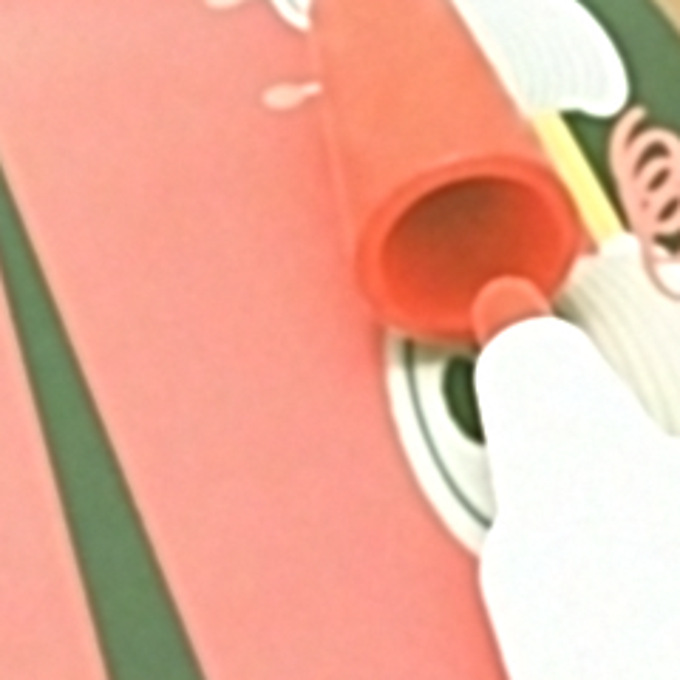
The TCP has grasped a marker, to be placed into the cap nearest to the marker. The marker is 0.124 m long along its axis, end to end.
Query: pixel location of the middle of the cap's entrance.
[471, 253]
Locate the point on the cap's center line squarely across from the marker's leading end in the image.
[508, 350]
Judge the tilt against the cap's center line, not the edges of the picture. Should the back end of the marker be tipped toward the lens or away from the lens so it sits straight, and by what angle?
Away from the lens, 3°
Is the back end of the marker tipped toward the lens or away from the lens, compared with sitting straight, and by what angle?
Toward the lens, 3°
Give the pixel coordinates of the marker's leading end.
[503, 300]
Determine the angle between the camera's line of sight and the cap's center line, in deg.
41 degrees
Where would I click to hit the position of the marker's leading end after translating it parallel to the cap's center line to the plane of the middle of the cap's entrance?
[465, 205]
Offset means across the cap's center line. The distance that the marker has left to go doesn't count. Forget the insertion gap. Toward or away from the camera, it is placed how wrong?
Too much toward the camera
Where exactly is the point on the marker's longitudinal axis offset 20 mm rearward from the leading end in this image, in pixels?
[630, 585]
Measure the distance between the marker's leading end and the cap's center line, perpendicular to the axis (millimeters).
3.8 mm
